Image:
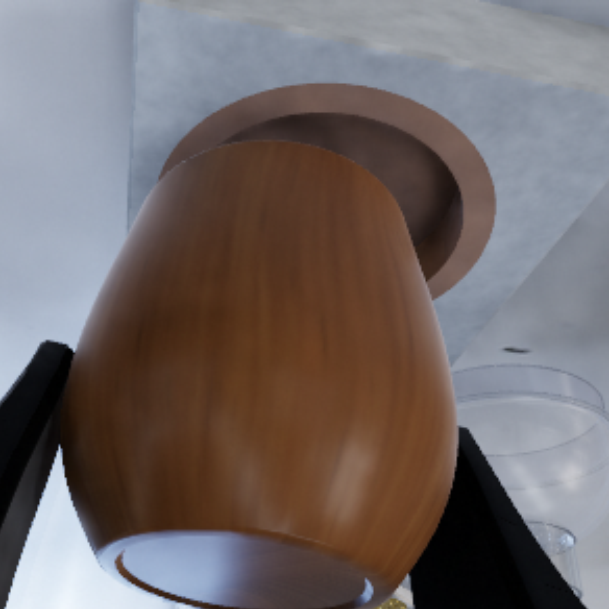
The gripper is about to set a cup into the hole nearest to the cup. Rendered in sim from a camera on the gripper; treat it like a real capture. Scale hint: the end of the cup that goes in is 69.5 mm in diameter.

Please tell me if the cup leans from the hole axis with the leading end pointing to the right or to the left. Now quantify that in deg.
2° left
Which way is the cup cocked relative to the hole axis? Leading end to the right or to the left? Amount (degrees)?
2° left
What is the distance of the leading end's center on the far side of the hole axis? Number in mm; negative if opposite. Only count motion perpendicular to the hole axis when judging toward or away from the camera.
-7
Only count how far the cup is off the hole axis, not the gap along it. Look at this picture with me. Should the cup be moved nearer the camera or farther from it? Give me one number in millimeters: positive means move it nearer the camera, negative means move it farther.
-7 mm
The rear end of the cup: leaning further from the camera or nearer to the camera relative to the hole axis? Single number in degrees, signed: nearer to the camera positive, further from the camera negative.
1
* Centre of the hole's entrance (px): (316, 230)
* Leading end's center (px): (268, 248)
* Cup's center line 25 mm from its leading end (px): (261, 329)
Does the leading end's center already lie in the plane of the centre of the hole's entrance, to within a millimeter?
No
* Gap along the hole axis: 14 mm
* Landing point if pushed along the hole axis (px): (273, 207)
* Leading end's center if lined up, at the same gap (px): (313, 271)
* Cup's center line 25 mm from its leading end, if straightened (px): (258, 330)
